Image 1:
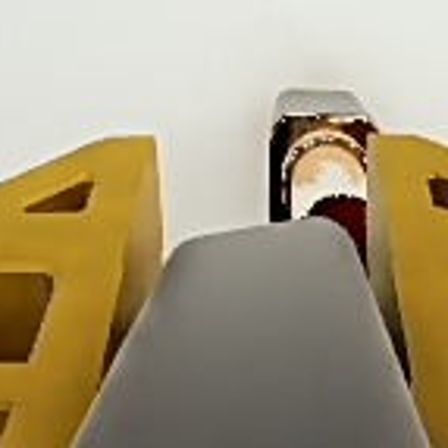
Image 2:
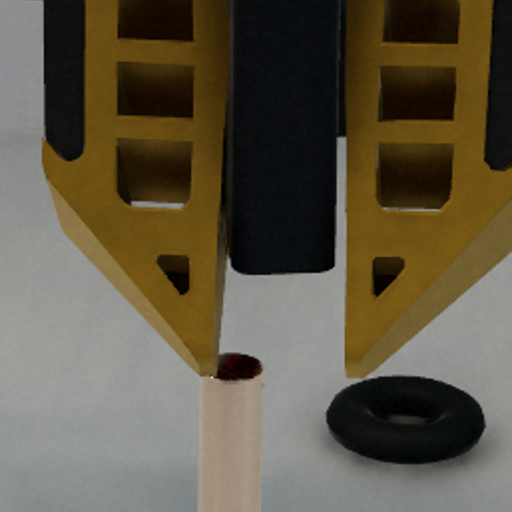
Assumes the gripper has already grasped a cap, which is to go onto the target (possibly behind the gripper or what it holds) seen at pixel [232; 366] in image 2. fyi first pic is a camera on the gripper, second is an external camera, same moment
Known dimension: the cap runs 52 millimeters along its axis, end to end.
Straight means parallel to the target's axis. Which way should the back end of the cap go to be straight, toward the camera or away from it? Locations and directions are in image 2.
Away from the camera, by 2°.
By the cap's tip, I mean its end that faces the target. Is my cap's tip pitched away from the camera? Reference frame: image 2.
Yes.
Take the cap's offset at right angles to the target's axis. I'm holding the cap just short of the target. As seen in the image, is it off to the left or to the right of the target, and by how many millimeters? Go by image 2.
To the right, 6.5 mm
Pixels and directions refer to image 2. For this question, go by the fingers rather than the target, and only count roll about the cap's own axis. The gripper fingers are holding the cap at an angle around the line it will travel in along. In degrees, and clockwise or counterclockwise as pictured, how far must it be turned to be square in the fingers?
9 degrees, clockwise
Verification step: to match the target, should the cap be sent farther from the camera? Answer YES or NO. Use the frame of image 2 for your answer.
NO
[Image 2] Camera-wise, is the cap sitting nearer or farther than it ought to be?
farther
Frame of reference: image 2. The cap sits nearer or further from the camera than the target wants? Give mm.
Further, 2.0 mm.
